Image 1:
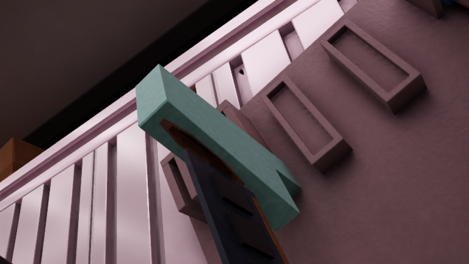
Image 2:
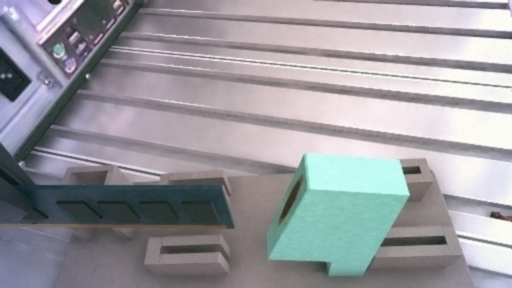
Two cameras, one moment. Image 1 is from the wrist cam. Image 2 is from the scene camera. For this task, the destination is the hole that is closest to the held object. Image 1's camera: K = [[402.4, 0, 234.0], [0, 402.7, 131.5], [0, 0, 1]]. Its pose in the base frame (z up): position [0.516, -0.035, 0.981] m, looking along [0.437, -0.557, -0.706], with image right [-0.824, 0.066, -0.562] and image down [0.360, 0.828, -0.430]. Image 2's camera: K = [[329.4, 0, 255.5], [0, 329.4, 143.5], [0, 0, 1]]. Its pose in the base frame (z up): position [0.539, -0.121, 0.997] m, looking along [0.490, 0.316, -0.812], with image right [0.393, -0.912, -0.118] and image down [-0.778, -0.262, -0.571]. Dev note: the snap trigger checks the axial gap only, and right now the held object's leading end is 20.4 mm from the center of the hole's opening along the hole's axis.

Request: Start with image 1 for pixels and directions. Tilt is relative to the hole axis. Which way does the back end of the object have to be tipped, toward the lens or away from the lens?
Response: Toward the lens
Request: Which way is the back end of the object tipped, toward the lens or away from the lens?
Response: Away from the lens
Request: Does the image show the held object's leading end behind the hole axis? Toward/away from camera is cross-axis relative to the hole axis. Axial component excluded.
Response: No
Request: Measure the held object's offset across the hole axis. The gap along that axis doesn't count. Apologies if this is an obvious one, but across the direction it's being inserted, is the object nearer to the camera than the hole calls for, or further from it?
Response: nearer
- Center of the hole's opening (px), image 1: (205, 155)
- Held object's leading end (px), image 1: (220, 174)
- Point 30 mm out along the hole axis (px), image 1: (225, 219)
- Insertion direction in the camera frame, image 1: [-0.24, -0.49, 0.84]
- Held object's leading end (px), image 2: (229, 209)
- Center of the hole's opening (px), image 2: (289, 203)
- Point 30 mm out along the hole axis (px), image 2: (200, 198)
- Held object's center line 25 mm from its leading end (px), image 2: (152, 209)
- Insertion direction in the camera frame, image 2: [0.99, 0.08, 0.11]
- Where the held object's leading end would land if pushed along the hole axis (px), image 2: (293, 212)
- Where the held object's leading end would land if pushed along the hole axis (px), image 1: (207, 136)
